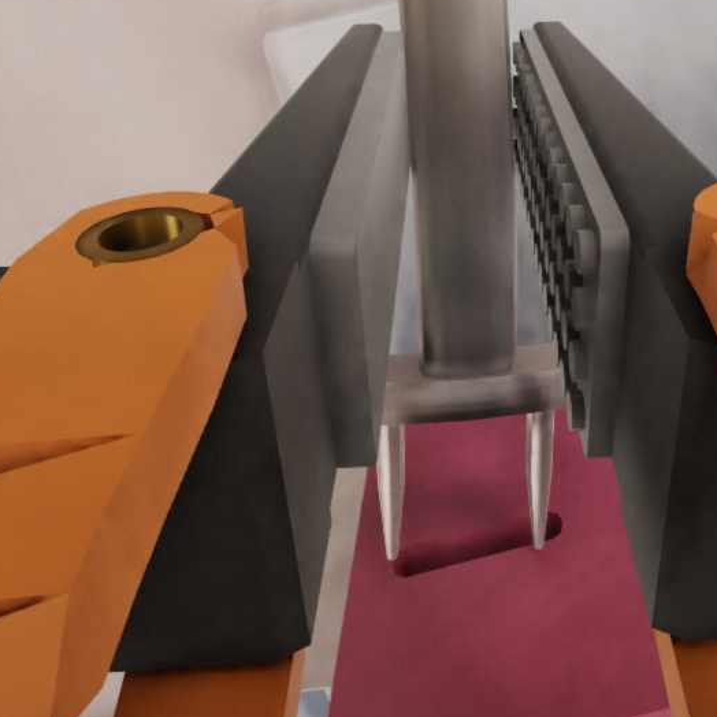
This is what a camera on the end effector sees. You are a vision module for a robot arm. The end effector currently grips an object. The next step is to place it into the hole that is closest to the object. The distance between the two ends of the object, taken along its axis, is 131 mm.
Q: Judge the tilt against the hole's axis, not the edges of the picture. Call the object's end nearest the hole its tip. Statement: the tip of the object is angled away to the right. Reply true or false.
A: false
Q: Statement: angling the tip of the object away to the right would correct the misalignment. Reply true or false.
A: true
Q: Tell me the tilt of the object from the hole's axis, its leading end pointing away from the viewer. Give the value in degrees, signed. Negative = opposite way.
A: -3
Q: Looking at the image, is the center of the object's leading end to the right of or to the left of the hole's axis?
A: left
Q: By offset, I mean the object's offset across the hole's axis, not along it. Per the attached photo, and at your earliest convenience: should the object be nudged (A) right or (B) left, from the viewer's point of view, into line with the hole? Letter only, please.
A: A
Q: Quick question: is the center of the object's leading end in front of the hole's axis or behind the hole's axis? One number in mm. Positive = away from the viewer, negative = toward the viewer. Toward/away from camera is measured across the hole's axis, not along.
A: -4.5
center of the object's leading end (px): (465, 552)
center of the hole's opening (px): (477, 543)
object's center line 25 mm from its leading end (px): (461, 413)
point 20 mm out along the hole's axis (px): (448, 447)
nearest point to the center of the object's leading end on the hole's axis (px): (473, 530)
